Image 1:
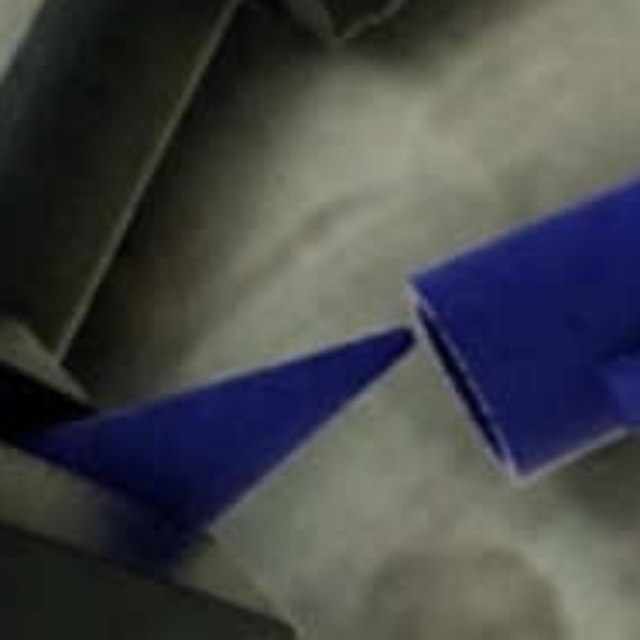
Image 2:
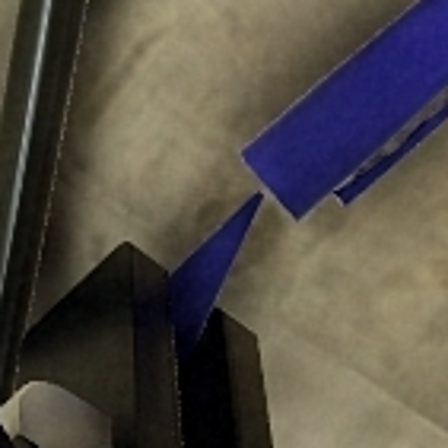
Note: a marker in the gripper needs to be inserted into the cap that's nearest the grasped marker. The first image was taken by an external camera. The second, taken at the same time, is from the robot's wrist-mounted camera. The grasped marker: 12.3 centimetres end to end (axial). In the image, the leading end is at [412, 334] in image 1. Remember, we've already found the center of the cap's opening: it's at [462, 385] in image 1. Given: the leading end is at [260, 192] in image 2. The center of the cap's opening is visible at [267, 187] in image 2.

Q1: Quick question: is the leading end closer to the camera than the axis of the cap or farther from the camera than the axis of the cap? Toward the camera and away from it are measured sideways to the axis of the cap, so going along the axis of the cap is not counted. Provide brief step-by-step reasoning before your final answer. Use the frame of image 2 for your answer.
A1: Image 2: leading end at [260, 192], cap at [267, 187]
Image 1: leading end at [412, 334], cap at [462, 385]
Let g be the gap along the axis, d the offset away from image 2's camera, and s the offset downward in image 2
s ≈ -0.1 mm
In image 2 it looks 1.1 mm out along the axis: 1.0 g = 1.1
In image 1 it looks -3.3 mm across the axis (down is positive): 0.9 d + 0.44 s = -3.3
Solving: g = 1.1 mm, d = -3.6 mm
Answer: Closer

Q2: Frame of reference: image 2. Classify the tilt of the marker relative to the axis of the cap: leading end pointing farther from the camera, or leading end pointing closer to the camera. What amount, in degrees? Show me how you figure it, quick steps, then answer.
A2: If it were straight, the marker would be seen about 90° from end-on
It's seen about 89° from end-on
Its rear end leans 90 - 89 = 1° closer to the camera, so its leading end points farther from the camera
Answer: Farther, 1 deg

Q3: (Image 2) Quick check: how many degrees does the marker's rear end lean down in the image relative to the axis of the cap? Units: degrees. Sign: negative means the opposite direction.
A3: 13
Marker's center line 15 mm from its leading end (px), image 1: [149, 480]
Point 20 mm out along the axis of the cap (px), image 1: [105, 552]
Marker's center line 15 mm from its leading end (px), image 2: [191, 290]
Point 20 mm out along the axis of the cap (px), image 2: [151, 290]
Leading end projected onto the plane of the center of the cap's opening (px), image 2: [267, 187]
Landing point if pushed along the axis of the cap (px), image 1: [432, 325]

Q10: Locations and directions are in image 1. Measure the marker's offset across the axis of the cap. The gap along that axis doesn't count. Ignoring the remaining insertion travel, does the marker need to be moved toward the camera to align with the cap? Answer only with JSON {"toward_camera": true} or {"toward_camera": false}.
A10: {"toward_camera": false}

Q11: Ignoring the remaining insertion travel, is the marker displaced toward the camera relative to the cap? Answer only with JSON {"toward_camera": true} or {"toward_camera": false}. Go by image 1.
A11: {"toward_camera": true}
